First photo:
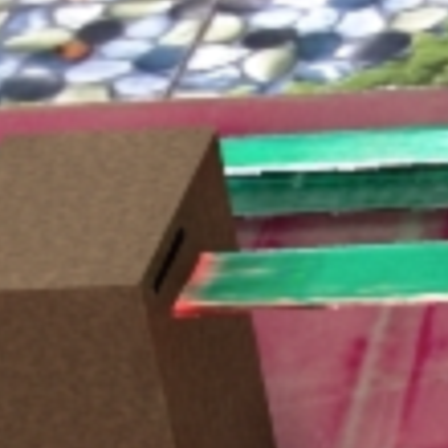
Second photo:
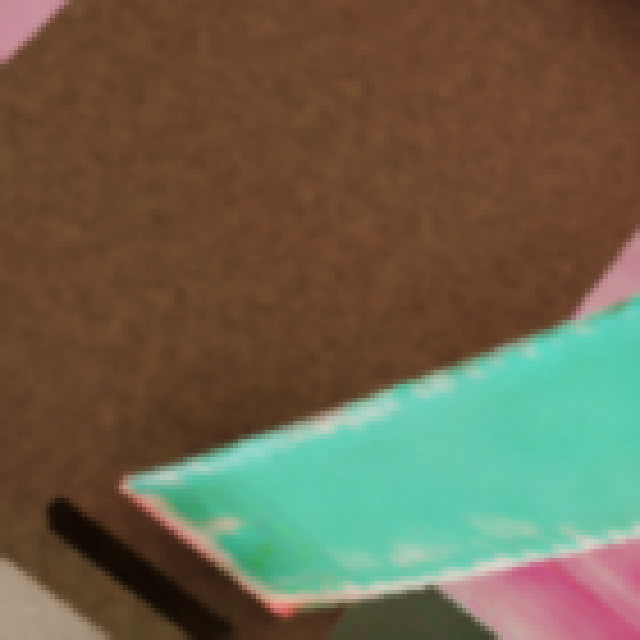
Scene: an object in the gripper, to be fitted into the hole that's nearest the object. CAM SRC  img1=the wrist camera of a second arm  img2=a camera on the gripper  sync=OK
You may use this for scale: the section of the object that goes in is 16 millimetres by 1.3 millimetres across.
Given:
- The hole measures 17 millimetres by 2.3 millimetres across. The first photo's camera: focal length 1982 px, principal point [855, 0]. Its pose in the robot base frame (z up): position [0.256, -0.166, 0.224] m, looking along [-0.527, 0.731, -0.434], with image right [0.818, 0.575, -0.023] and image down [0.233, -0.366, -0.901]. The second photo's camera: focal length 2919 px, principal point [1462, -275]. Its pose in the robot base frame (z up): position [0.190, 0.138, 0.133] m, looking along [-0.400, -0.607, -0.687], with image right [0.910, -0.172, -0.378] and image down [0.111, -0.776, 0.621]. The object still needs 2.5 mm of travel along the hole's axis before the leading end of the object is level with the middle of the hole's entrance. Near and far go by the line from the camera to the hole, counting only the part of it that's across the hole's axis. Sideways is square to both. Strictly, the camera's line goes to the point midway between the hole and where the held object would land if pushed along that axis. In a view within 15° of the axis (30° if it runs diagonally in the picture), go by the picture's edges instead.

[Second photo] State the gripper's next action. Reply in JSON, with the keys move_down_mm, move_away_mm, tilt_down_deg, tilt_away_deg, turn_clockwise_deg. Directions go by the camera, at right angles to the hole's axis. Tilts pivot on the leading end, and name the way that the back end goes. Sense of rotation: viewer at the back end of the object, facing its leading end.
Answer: {"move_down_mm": -0.4, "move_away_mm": -3.9, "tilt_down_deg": -4, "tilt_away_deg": 1, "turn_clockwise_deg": 0}
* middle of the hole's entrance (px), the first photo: [169, 258]
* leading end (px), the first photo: [187, 284]
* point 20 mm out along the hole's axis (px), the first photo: [304, 252]
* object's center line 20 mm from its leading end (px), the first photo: [319, 276]
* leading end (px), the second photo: [204, 547]
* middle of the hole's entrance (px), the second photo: [142, 579]
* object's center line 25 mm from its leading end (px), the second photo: [326, 501]
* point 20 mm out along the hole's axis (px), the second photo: [231, 524]
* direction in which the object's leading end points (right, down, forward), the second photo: [-0.63, 0.32, 0.71]
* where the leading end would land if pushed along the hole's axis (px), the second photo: [193, 554]
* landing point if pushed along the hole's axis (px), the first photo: [170, 284]
